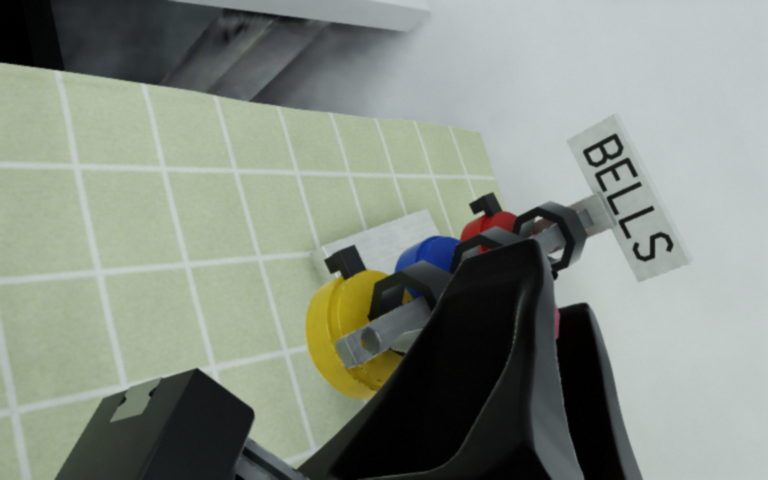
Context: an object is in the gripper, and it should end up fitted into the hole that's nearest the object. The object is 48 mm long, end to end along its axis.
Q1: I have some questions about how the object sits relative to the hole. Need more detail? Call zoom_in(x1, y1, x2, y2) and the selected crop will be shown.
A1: zoom_in(350, 300, 450, 400)
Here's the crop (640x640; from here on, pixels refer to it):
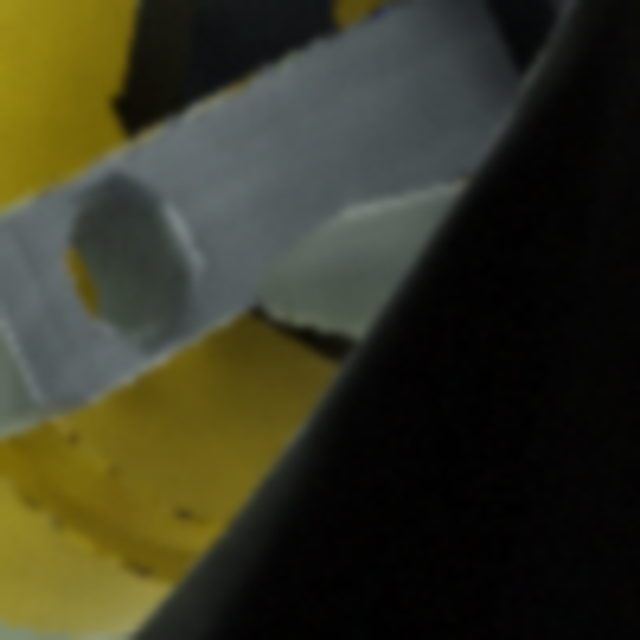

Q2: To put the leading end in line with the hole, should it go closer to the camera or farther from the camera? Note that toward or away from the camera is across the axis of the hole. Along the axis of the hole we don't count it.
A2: Farther

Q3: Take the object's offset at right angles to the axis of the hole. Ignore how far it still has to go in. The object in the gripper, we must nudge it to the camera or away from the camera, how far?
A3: Away from the camera, 2.0 mm.

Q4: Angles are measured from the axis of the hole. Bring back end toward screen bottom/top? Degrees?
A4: Toward screen top, 6°

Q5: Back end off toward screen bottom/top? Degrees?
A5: Toward screen bottom, 6°
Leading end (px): (270, 292)
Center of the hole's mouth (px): (133, 261)
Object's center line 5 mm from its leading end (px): (353, 273)
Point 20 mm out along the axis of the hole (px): (444, 132)
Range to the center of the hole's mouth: 19.3 cm
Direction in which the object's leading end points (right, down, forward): [-0.70, 0.27, 0.67]
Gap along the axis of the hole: 9.1 mm
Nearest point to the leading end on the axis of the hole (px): (270, 205)
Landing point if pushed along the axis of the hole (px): (131, 347)
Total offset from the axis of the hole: 4.0 mm
